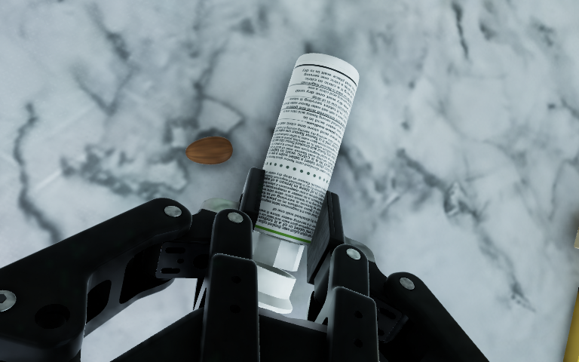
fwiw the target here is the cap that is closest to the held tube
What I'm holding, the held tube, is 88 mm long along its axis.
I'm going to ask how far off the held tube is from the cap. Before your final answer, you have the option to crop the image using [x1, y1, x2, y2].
[190, 90, 420, 320]
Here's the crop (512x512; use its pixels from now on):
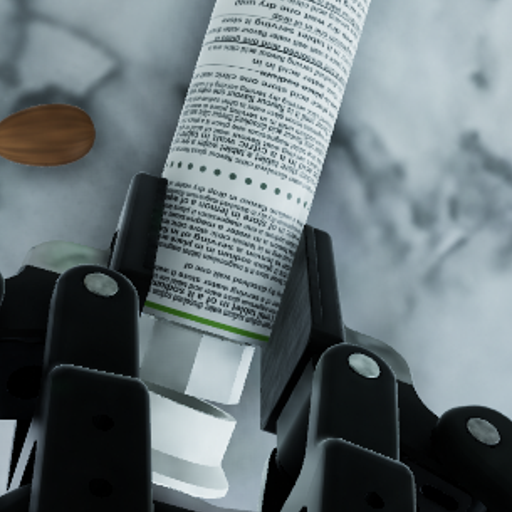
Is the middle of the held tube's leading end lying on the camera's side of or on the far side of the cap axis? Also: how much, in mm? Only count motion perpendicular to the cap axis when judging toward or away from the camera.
Unclear from this view: probably between 7.0 mm to the camera's side and 7.0 mm to the far side. A closer look or another angle would help.
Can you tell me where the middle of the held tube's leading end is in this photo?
[177, 385]
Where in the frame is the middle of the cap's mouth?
[165, 390]
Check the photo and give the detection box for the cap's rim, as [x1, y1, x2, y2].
[104, 363, 227, 418]
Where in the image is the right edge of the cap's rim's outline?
[228, 417]
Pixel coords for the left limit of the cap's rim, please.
[103, 363]
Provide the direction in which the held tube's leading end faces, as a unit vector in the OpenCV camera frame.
[-0.29, 0.95, -0.11]
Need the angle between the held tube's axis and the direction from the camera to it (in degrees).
84
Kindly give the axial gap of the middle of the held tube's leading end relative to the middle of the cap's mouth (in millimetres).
1.6
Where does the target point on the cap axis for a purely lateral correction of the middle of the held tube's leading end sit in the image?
[169, 382]
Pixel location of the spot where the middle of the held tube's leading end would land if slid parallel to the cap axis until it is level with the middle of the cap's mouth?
[174, 393]
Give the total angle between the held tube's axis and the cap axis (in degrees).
6
